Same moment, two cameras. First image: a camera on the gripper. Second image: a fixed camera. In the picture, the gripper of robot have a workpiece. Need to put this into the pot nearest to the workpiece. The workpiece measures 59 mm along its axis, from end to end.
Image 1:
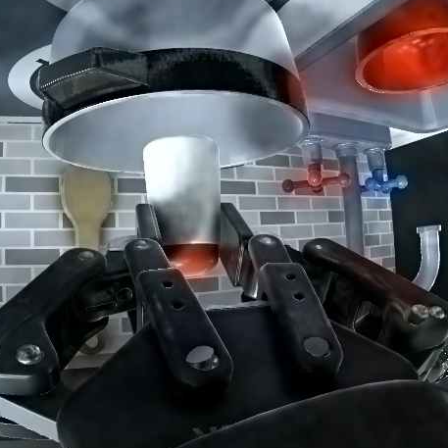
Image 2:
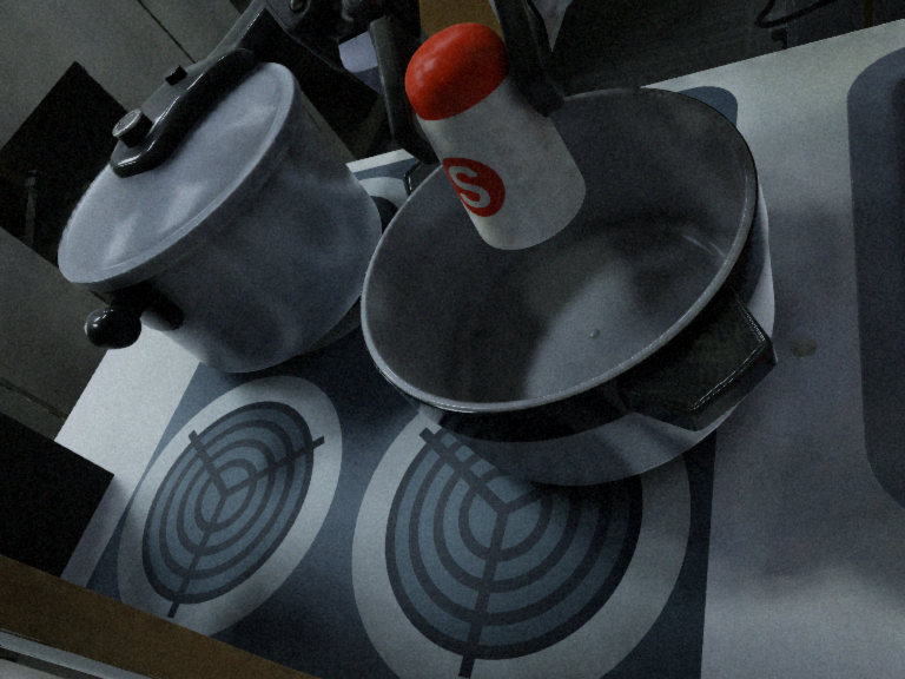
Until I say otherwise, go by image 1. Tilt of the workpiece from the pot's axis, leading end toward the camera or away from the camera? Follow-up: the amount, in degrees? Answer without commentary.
4.1° away
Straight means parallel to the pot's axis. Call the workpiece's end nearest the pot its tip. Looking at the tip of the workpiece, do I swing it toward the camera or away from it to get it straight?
Toward
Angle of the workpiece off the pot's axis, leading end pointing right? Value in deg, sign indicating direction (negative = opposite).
0.0
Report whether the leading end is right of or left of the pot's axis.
right
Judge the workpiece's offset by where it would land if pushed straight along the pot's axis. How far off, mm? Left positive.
-2 mm
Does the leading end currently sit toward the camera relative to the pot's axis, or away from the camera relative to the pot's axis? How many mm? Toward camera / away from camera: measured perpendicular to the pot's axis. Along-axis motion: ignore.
5 mm toward
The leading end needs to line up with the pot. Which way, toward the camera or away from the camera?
away
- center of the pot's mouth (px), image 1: (176, 145)
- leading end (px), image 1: (180, 146)
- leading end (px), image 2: (533, 211)
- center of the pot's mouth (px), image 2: (533, 230)
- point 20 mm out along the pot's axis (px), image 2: (505, 182)
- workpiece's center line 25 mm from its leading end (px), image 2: (497, 146)
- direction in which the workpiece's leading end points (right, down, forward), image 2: [0.48, 0.61, 0.63]
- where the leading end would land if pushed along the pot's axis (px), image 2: (536, 216)
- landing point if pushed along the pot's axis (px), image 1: (180, 142)
